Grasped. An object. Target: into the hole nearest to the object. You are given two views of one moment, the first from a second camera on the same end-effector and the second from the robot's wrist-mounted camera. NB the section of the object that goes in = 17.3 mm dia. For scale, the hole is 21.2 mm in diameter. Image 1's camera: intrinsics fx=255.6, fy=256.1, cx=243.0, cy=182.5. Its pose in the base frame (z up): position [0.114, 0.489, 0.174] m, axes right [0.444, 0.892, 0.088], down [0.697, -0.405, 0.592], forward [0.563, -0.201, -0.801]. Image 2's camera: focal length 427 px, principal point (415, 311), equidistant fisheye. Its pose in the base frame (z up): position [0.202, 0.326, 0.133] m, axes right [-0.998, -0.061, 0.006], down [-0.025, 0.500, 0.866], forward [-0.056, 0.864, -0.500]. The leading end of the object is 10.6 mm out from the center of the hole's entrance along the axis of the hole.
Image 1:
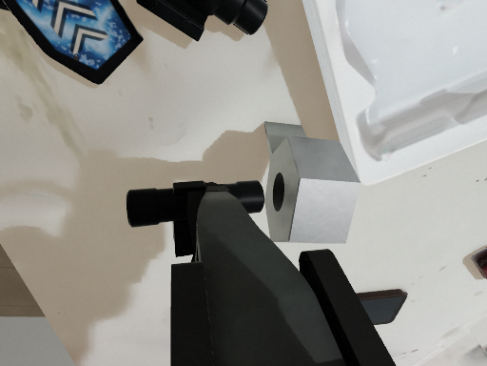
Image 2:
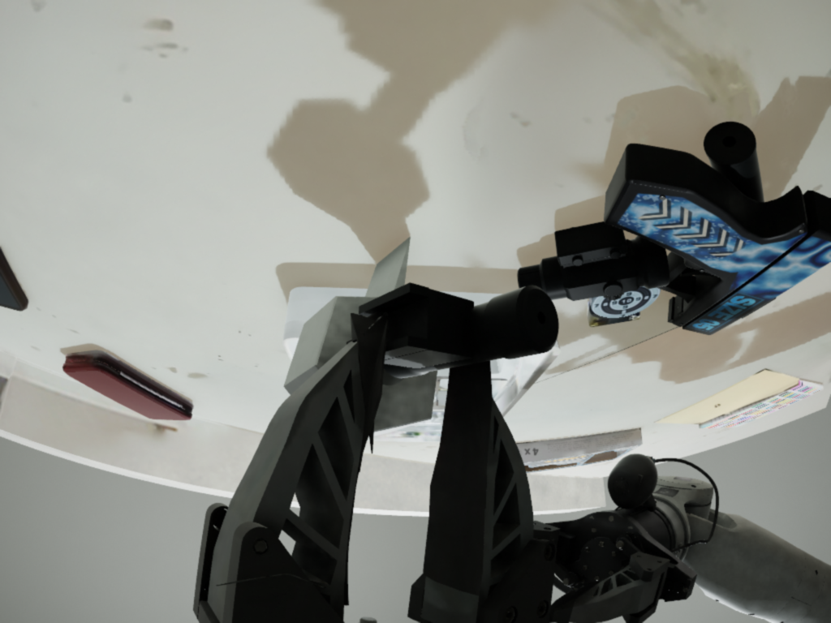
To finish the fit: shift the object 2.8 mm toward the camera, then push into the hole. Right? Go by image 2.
Not yet. That move goes the wrong way. Swing the object's back end 8° up in the image and 9° away from the camera, pivoting on its leading end. Shift the object 2.8 mm away from the camera. Then guide it straight in.
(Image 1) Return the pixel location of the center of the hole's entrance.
(278, 191)
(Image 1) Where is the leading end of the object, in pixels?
(259, 196)
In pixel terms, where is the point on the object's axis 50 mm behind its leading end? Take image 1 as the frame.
(160, 205)
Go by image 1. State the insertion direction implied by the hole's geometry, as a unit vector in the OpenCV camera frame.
[0.99, 0.07, 0.16]
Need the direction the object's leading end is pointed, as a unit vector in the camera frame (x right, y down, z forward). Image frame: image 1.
[0.95, -0.08, 0.30]
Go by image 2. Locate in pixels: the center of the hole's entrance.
(385, 358)
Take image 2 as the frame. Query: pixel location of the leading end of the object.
(397, 354)
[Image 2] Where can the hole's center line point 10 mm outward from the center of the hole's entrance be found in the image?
(400, 350)
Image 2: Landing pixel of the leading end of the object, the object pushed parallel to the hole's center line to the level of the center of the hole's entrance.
(381, 363)
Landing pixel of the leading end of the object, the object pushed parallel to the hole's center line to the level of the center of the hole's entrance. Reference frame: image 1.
(278, 197)
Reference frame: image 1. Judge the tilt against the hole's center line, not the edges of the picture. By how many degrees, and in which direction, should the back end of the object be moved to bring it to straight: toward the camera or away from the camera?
8°, away from the camera
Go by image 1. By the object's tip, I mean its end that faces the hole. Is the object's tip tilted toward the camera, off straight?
No.
